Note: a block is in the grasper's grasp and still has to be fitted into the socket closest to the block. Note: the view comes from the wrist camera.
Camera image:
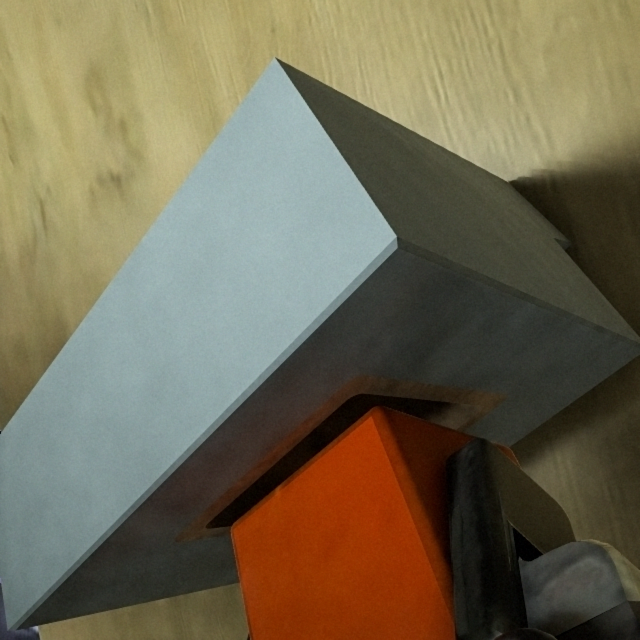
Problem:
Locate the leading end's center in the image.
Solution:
(373, 482)
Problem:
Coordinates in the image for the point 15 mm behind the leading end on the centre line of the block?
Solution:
(402, 560)
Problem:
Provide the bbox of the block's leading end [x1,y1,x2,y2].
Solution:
[225, 397, 511, 540]
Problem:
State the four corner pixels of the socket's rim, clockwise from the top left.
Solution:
(200, 529), (354, 392), (486, 406), (349, 511)
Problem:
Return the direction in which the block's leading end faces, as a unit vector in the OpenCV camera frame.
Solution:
[-0.27, -0.72, 0.65]
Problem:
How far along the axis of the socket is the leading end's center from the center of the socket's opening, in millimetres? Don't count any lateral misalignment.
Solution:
5.6 mm
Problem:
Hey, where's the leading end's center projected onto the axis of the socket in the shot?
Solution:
(364, 490)
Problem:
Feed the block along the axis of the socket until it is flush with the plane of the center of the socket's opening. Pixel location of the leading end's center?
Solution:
(360, 455)
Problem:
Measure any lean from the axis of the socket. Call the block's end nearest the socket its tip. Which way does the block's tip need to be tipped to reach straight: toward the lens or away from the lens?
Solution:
Toward the lens, by 9°.
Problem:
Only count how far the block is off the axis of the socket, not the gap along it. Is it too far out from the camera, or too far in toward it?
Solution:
Too far in toward the camera, 2.3 mm.
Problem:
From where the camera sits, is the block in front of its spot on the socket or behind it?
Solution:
in front
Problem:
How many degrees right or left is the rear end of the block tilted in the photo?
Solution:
6° left.
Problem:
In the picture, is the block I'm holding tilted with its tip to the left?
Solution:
No
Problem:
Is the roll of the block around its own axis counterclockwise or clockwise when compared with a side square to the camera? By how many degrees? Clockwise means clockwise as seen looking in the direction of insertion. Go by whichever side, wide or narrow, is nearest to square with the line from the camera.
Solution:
35 deg counterclockwise
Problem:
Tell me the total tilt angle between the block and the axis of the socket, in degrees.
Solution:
11
